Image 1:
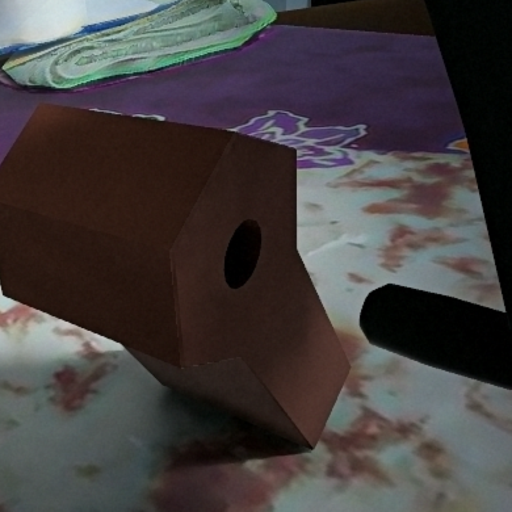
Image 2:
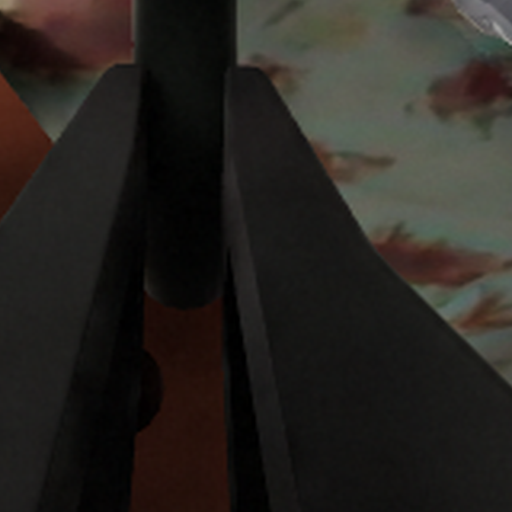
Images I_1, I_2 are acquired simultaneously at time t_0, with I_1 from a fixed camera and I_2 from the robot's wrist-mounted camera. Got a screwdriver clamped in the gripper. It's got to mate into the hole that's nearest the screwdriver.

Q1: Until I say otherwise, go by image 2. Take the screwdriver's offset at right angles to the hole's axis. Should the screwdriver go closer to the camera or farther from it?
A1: Farther
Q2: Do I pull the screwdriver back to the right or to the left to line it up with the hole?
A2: left
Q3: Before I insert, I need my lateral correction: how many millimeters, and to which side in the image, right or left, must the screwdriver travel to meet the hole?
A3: 8.4 mm, left
